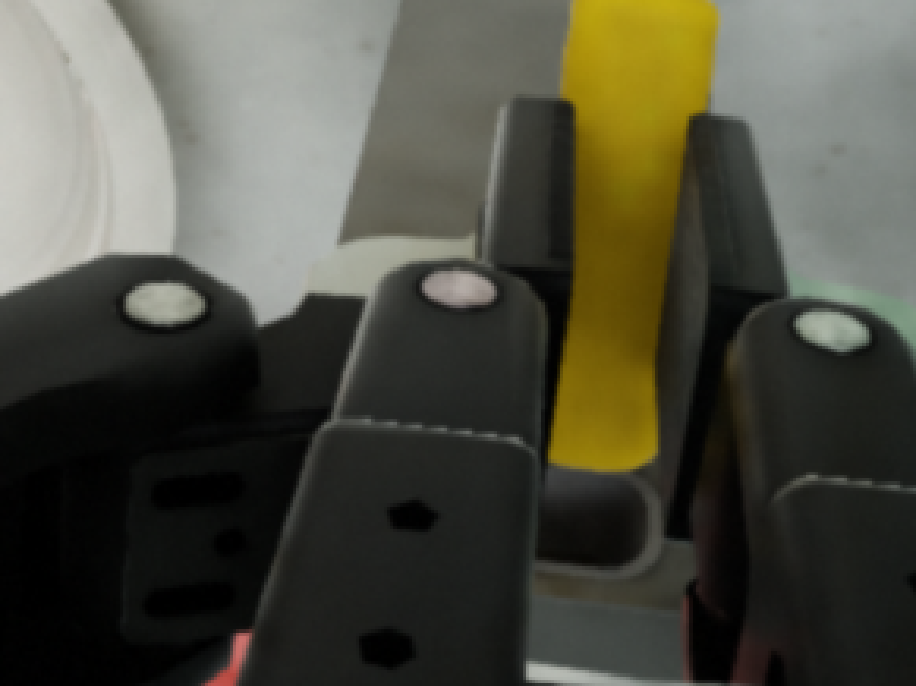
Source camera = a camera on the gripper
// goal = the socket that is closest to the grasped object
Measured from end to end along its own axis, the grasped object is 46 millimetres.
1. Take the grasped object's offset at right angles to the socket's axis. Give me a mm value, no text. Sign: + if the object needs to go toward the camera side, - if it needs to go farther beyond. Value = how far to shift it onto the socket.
-3.8
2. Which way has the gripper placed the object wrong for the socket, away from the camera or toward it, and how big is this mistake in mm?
Toward the camera, 3.8 mm.
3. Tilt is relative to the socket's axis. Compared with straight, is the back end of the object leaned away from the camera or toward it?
Away from the camera
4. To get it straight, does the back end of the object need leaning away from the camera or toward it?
Toward the camera
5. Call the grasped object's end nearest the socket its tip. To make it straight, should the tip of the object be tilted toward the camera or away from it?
The tip should be tilted 33° away from the camera.
